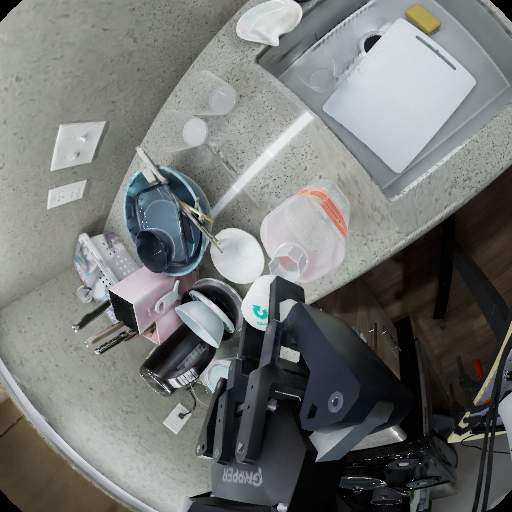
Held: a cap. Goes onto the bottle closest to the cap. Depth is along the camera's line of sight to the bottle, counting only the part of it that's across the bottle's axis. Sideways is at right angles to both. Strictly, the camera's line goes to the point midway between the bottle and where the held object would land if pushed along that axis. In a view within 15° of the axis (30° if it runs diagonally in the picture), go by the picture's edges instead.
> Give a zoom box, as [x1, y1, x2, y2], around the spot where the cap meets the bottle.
[230, 230, 330, 330]
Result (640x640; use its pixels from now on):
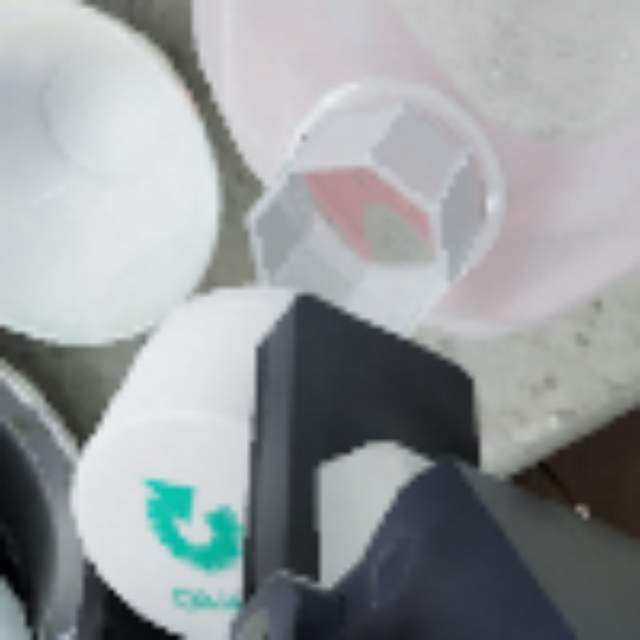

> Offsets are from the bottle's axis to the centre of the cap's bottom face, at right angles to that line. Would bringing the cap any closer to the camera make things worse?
No

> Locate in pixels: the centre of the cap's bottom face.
(278, 415)

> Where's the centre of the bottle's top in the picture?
(346, 251)

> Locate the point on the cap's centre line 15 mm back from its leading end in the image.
(235, 490)

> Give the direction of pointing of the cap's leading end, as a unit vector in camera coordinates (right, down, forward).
[0.36, -0.39, 0.85]

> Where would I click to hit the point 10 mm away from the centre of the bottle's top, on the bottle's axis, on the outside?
(323, 287)

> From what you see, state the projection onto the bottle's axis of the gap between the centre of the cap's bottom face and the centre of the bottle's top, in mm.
31.9

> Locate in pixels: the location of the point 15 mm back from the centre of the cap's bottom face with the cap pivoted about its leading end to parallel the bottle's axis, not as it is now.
(230, 489)

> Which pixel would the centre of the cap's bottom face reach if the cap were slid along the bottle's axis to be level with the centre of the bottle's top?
(359, 286)
